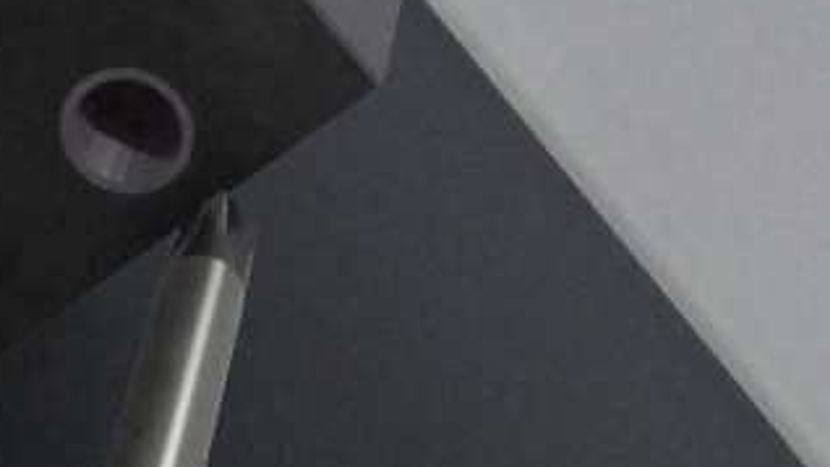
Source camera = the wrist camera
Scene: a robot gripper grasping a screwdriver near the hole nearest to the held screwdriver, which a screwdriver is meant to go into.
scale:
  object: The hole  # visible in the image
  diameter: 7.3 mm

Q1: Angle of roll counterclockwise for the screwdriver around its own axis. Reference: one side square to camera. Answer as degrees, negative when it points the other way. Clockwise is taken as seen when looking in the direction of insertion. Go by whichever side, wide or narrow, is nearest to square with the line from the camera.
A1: -28.8

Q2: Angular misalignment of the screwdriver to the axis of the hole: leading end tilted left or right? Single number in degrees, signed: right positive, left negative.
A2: -1.1

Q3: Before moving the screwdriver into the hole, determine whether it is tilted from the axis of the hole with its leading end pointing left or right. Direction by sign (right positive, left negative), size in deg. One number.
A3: -1.1

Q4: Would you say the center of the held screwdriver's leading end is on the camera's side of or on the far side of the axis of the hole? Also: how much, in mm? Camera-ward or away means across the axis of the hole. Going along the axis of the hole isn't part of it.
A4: Far side, 1.6 mm

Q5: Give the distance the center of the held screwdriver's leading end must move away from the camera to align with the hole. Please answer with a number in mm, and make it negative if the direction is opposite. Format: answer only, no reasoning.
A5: -1.6

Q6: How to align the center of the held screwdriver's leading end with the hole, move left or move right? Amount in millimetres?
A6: Left, 7.4 mm

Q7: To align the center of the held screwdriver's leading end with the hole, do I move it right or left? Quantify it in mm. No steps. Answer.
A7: Left, 7.4 mm

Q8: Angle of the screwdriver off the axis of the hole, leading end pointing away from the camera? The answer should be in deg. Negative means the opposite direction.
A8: -1.0

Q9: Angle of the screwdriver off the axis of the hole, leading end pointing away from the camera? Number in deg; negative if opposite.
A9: -1.0
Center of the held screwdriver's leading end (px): (224, 199)
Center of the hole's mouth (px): (126, 131)
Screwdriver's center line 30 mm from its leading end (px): (164, 431)
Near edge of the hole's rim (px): (143, 81)
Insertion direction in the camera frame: [0.11, -0.52, 0.85]
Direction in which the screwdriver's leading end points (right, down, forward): [0.09, -0.54, 0.84]
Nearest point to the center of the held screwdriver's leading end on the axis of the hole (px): (123, 140)
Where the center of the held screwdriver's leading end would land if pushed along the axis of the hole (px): (227, 189)
